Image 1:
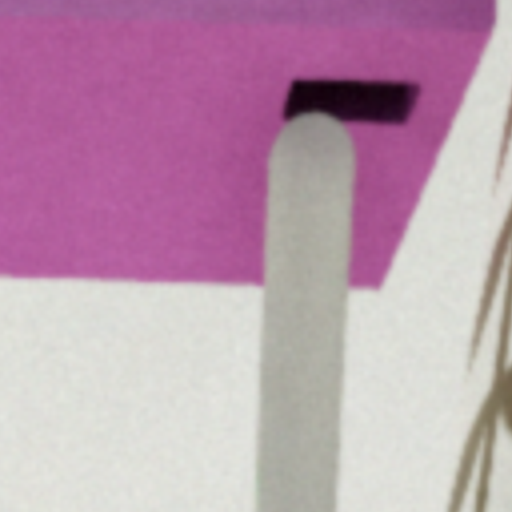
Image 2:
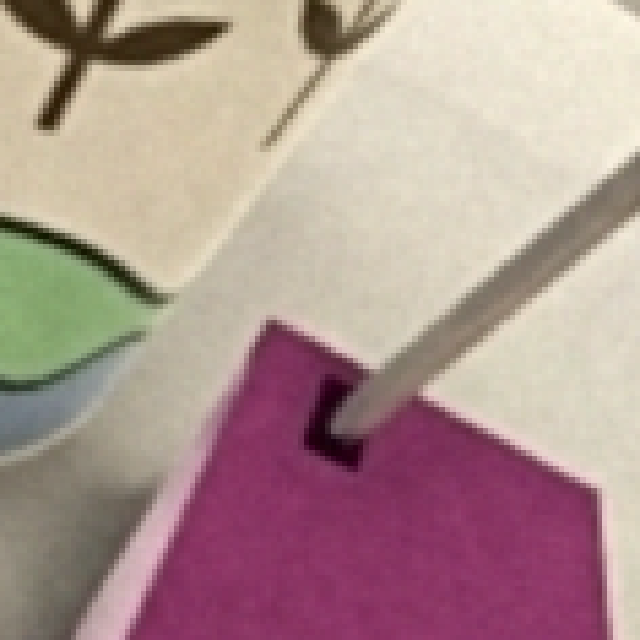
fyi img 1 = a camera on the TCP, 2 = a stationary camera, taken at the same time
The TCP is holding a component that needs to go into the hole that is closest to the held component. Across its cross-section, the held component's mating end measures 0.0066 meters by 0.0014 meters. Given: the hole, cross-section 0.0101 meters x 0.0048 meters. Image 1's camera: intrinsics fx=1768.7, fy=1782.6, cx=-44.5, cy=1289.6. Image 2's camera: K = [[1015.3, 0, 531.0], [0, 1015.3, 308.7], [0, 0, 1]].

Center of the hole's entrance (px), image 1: (350, 101)
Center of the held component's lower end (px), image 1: (314, 114)
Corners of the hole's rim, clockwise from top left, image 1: (292, 78), (423, 83), (407, 124), (280, 119)
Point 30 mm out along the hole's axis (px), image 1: (338, 487)
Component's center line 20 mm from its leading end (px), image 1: (300, 395)
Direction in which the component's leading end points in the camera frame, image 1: [0.01, -0.97, -0.25]
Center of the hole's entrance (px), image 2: (340, 420)
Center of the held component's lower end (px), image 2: (337, 429)
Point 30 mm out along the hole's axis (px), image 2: (550, 119)
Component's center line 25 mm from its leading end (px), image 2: (583, 226)
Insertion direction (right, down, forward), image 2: [-0.55, 0.72, 0.42]
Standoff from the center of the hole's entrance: 1.3 mm
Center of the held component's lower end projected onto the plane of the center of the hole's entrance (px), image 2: (329, 441)
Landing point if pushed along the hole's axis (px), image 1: (314, 97)
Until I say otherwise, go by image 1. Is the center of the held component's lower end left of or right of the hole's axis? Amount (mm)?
Left, 2.8 mm
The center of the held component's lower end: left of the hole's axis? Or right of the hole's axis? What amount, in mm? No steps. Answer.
Left, 2.8 mm
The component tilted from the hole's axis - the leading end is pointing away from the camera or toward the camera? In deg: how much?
Toward, 14.0°
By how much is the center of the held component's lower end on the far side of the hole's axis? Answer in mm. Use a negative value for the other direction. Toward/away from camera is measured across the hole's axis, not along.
-0.9
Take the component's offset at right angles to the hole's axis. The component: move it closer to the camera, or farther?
Farther
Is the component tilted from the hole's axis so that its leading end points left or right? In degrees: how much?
Right, 1.2°
